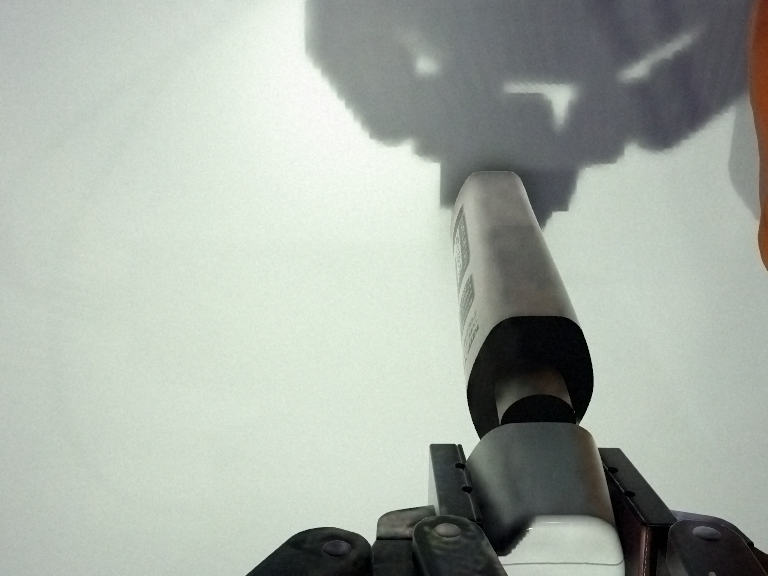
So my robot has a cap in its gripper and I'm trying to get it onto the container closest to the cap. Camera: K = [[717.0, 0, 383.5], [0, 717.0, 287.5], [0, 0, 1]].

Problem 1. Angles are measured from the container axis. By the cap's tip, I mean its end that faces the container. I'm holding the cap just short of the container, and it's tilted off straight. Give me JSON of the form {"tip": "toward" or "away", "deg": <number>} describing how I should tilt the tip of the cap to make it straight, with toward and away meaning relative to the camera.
{"tip": "away", "deg": 7}
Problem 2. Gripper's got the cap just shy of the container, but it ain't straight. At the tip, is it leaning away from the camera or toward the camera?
Toward
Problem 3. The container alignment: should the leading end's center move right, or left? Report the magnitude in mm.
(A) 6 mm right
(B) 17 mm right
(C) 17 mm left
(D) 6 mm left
A
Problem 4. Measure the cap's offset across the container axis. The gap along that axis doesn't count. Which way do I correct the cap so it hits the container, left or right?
right
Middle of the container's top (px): (538, 424)
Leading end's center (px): (528, 492)
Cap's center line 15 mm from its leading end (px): (539, 555)
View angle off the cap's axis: 55°
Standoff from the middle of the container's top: 20 mm
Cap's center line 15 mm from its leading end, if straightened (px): (539, 550)
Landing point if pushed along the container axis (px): (514, 428)
